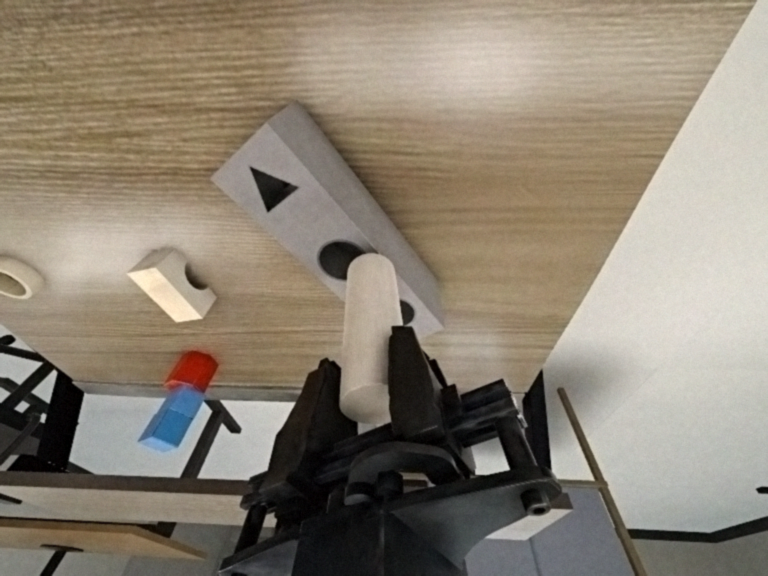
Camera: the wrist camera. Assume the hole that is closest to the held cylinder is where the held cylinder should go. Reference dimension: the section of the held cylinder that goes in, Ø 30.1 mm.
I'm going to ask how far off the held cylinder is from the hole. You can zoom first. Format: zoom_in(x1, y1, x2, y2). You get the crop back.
zoom_in(220, 170, 490, 440)
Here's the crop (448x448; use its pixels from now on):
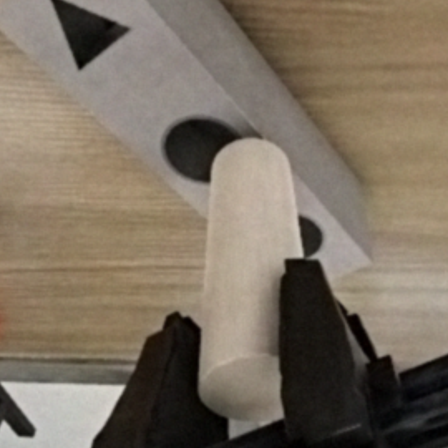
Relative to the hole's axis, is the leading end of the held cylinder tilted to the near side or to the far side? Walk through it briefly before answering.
If it were straight, the held cylinder would be seen about 39° from end-on
It's seen about 35° from end-on
Its back end leans 39 - 35 = 4° to the near side, so its leading end points to the far side
=> far side
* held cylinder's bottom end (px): (251, 170)
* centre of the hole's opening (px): (203, 152)
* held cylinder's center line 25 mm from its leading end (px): (252, 213)
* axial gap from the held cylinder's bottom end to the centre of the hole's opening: 8.7 mm
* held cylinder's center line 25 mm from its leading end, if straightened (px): (245, 216)
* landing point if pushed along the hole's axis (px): (252, 156)
